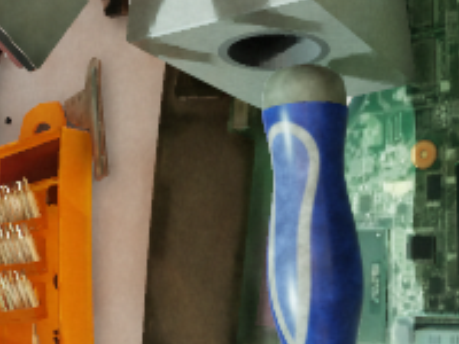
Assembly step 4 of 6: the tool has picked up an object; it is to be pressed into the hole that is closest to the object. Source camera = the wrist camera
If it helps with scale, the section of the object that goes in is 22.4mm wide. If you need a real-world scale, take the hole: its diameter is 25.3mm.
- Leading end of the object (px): (302, 67)
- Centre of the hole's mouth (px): (273, 52)
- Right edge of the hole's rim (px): (320, 50)
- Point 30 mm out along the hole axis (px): (277, 160)
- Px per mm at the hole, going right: 3.7
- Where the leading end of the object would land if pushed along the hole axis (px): (302, 53)
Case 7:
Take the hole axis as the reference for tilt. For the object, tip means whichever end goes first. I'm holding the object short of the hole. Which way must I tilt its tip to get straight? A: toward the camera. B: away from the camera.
B
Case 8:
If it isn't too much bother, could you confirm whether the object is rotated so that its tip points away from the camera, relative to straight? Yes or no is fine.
No
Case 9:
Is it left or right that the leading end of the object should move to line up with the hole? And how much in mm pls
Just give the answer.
Left, 7.7 mm
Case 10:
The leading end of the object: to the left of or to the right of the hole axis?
Right
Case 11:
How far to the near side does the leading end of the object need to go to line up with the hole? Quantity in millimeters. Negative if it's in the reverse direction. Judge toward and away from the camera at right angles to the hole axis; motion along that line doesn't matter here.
1.6
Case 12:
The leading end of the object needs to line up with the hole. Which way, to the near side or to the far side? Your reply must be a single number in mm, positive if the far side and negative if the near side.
-1.6
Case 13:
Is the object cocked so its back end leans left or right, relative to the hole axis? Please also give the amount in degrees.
Right, 1°
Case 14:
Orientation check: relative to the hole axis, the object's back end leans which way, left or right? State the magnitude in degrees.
Right, 1°
